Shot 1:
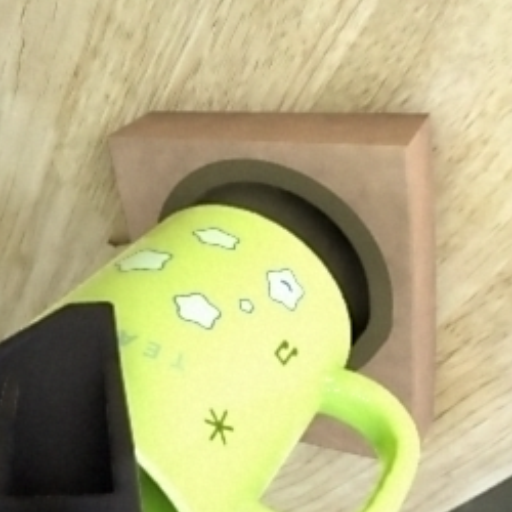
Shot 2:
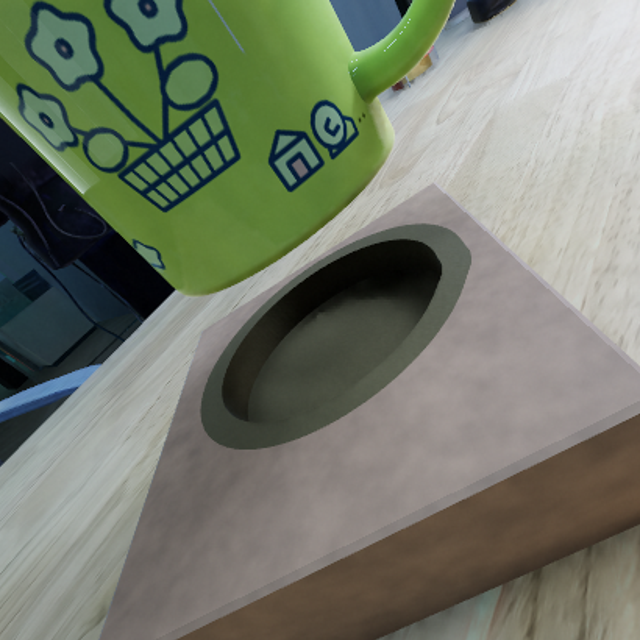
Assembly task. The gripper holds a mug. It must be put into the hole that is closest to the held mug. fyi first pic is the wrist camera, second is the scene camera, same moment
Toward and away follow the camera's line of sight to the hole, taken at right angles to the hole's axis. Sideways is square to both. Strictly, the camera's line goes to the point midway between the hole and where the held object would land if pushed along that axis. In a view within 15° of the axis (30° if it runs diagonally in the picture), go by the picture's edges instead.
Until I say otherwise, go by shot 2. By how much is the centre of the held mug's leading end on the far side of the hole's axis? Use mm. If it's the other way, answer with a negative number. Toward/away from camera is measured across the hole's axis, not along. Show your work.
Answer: Shot 2: leading end at [285, 212], hole at [324, 319]
Shot 1: leading end at [242, 307], hole at [267, 281]
Let g be the gap along the axis, d the offset away from shot 2's camera, and s the offset to the right in shot 2
s ≈ 10.9 mm
In shot 2 it looks 34.3 mm out along the axis: 0.91 g + 0.42 d - 0.02 s = 34.3
In shot 1 it looks -0.5 mm across the axis (right is positive): -0.8 d + 0.61 s = -0.5
Solving: g = 33.8 mm, d = 8.9 mm
Answer: 8.9
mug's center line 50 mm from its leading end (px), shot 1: [163, 394]
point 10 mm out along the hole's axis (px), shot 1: [255, 294]
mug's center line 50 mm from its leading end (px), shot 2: [164, 46]
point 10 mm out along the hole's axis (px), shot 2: [307, 297]
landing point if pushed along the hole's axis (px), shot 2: [342, 292]
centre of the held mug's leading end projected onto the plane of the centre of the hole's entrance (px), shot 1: [283, 260]
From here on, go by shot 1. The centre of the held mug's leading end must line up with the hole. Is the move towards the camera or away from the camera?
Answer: away
